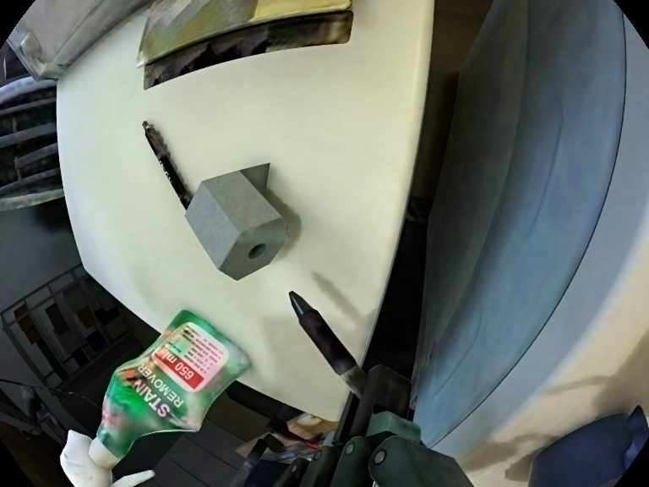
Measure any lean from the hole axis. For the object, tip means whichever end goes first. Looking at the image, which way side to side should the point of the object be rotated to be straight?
Left
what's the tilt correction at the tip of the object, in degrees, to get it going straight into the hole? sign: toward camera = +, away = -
+4°
